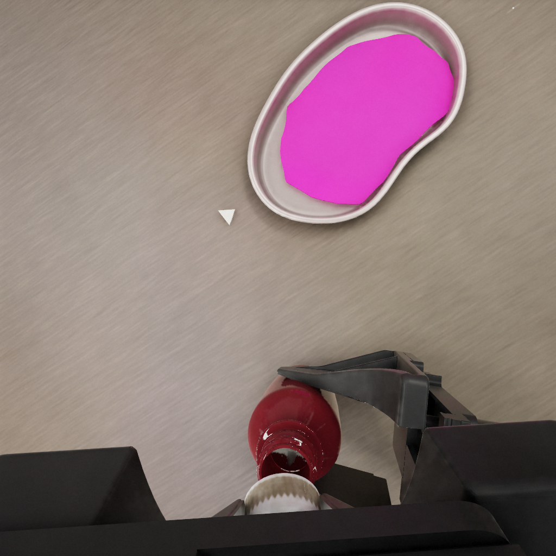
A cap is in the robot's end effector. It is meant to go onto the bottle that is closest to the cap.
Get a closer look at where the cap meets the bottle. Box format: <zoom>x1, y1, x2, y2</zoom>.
<zoom>200, 396, 360, 556</zoom>
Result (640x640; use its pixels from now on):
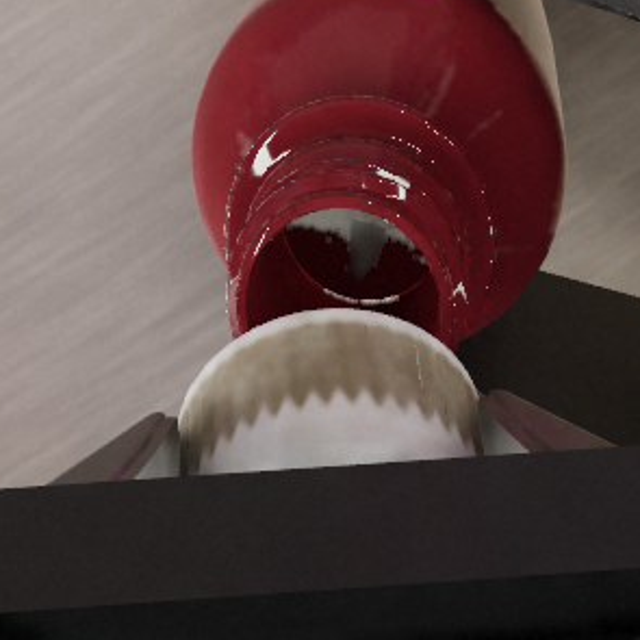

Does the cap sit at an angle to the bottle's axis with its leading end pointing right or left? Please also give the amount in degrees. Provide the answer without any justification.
14° left

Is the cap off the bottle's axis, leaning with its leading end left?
Yes

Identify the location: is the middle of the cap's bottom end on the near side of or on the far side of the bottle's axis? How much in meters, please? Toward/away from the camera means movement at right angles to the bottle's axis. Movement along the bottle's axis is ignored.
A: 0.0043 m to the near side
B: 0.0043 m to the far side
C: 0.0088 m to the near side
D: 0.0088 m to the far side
B

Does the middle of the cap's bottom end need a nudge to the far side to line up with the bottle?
No

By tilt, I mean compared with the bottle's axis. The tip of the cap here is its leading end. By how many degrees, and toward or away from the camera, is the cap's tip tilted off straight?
17 degrees, toward the camera.

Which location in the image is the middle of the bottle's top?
[343, 309]

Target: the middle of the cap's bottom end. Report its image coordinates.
[330, 434]

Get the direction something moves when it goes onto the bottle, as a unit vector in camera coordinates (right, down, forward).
[0.12, 0.08, 0.99]

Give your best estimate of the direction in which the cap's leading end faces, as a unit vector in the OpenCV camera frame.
[-0.06, -0.25, 0.97]

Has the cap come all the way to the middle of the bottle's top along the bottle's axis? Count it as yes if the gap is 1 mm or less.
No

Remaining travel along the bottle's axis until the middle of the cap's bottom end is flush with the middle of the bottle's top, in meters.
0.0173 m

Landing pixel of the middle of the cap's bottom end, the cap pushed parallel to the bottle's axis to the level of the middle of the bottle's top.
[346, 351]
